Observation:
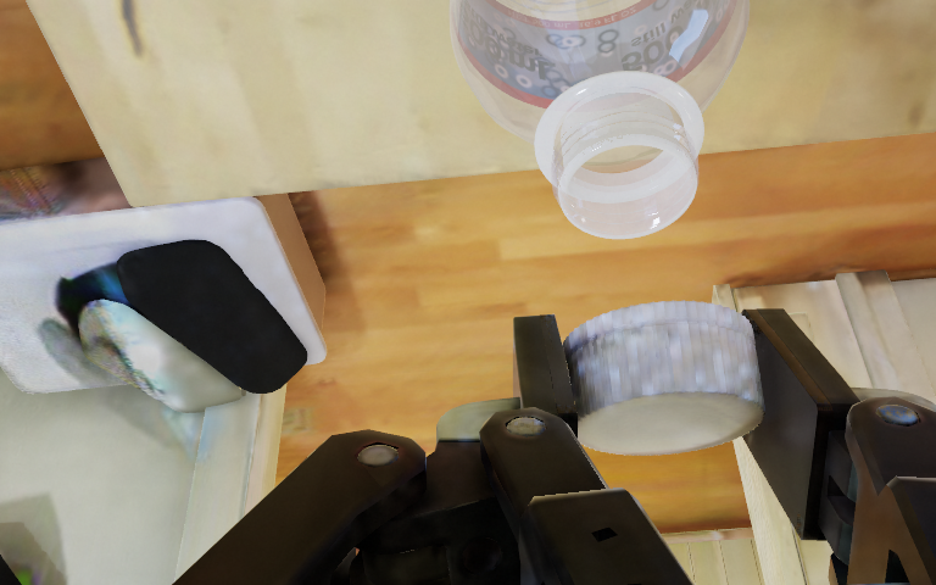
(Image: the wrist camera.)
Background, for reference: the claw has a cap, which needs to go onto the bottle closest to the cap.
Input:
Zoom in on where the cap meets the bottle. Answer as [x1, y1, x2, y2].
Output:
[390, 80, 820, 510]
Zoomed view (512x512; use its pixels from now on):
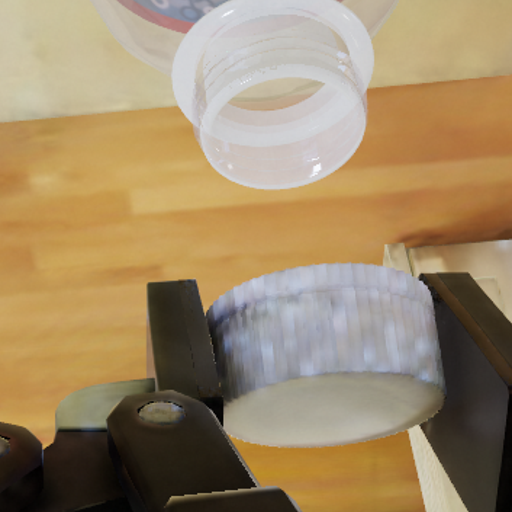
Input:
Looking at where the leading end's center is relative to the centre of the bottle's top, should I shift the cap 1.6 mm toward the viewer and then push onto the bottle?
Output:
Not yet. Tilt the cap's back end 14° toward the viewer, pivoting on its leading end. Then make that move, and push it straight on.
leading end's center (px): (316, 311)
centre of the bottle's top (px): (282, 133)
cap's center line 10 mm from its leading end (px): (325, 380)
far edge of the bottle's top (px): (292, 189)
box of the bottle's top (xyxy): [200, 70, 366, 189]
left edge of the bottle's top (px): (201, 148)
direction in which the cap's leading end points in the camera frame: [-0.04, -0.89, 0.46]
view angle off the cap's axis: 66°
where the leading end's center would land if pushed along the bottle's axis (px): (286, 140)
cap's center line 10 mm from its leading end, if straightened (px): (326, 371)
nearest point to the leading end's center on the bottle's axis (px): (311, 304)
